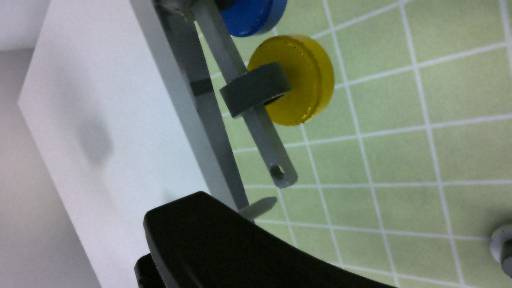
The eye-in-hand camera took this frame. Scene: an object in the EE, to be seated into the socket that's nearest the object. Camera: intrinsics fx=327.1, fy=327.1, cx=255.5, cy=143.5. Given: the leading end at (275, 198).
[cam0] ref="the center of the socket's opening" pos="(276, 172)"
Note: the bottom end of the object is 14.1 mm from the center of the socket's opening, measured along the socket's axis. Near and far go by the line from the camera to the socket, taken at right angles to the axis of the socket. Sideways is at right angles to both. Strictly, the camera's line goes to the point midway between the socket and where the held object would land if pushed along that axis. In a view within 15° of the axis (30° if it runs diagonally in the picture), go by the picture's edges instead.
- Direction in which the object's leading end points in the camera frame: [0.70, -0.25, 0.66]
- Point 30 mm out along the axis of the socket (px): (230, 202)
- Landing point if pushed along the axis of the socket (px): (295, 184)
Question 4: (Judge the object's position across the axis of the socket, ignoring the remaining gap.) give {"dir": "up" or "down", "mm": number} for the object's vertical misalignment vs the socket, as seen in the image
{"dir": "down", "mm": 8.8}
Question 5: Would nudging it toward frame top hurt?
No
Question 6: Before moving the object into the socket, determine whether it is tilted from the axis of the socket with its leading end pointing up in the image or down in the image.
Down
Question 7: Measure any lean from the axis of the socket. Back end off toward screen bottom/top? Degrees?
Toward screen top, 6°
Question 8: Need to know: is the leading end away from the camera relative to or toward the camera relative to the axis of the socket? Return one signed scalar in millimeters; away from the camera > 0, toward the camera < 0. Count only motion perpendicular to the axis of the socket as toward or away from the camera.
-5.0
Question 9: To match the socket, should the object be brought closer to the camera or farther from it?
Farther
